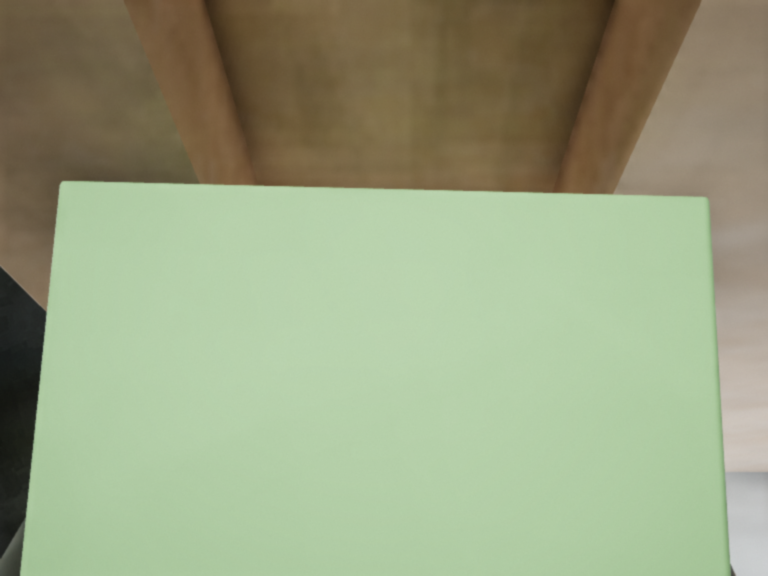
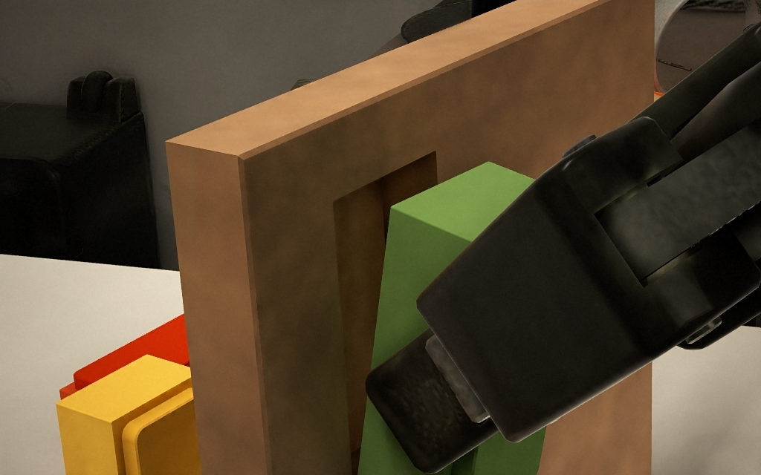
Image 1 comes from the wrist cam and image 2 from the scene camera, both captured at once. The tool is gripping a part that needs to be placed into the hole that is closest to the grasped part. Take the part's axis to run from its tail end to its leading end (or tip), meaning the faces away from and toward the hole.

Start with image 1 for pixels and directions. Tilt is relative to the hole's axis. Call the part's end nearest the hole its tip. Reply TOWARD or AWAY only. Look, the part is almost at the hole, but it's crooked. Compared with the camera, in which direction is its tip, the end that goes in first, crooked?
TOWARD
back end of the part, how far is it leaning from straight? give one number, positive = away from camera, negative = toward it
+10°
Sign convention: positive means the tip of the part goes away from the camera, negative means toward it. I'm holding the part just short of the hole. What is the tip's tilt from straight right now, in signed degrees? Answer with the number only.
-10
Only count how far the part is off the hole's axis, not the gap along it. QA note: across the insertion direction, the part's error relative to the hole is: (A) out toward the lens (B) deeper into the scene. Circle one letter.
A
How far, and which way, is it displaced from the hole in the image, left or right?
2 mm left
